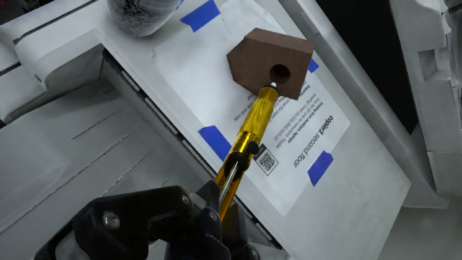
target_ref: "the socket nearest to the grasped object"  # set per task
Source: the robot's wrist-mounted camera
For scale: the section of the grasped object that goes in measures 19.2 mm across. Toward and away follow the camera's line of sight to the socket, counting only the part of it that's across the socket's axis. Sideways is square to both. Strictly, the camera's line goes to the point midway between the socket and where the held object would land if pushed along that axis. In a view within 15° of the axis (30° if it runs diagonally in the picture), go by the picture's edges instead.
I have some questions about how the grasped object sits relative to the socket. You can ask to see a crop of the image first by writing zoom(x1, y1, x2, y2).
zoom(230, 40, 330, 140)
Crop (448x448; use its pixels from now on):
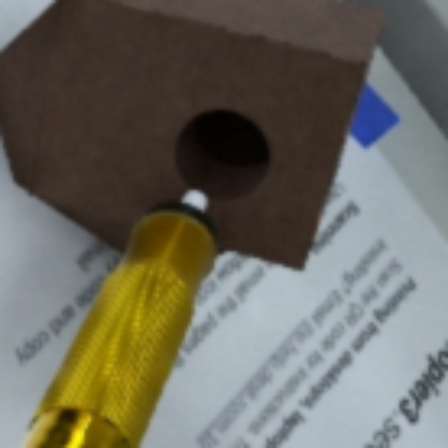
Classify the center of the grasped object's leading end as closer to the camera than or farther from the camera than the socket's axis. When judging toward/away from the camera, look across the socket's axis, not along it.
farther
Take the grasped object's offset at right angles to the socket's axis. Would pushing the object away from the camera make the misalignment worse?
Yes
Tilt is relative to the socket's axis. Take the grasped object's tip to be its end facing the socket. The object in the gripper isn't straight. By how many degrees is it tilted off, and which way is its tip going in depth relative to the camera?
6°, tip toward the camera
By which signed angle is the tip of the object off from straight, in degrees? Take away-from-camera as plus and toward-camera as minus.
-6°
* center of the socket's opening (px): (221, 155)
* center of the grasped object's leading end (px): (195, 200)
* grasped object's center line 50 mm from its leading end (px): (141, 314)
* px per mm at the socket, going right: 4.2
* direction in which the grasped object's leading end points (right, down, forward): [0.33, -0.59, 0.74]
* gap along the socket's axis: 9.8 mm
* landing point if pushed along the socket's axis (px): (204, 185)
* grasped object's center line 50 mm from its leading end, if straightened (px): (143, 289)
